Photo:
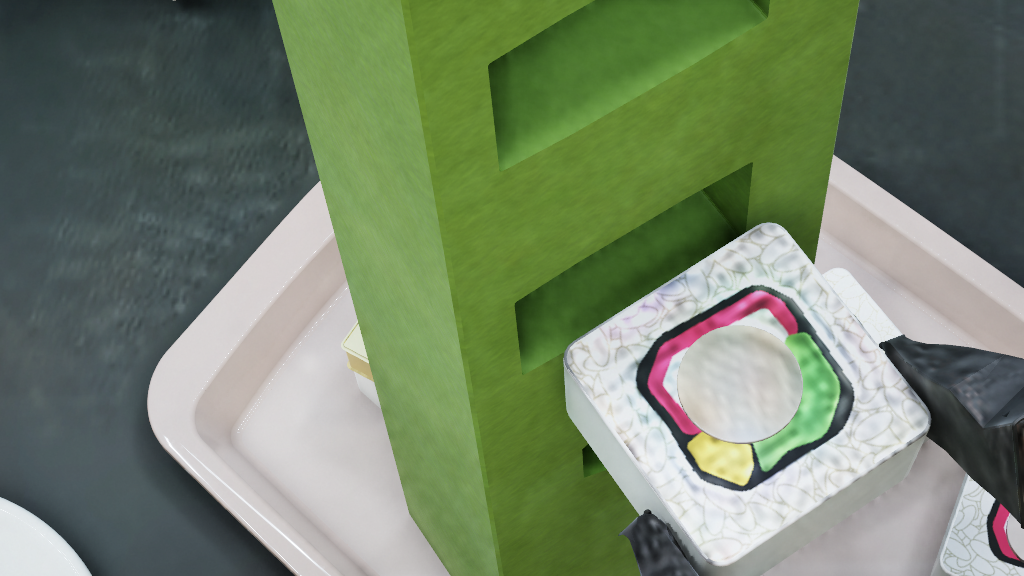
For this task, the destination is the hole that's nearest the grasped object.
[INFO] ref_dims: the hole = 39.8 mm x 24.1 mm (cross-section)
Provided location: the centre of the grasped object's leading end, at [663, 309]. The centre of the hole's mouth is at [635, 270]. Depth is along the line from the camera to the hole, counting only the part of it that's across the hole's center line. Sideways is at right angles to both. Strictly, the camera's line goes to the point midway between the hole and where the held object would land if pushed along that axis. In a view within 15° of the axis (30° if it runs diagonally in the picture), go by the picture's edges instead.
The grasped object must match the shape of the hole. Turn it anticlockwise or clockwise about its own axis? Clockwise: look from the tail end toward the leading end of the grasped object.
clockwise
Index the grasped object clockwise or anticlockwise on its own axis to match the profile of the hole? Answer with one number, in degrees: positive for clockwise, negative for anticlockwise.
+2
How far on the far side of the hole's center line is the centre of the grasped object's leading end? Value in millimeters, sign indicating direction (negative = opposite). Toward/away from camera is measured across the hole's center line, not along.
+3.3
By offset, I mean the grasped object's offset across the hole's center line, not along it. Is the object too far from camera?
Yes
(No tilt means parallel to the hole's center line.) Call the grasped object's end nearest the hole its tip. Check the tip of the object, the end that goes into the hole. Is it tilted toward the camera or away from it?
Toward the camera
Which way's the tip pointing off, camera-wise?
Toward the camera.
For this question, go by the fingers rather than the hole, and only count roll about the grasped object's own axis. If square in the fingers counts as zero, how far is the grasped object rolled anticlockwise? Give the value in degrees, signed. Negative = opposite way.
-2
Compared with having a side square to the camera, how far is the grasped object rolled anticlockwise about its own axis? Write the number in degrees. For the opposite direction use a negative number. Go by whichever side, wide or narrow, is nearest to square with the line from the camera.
-15
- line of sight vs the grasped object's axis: 73°
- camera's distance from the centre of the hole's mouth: 27.9 cm
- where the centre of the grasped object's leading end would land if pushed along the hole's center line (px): [639, 278]
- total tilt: 5°
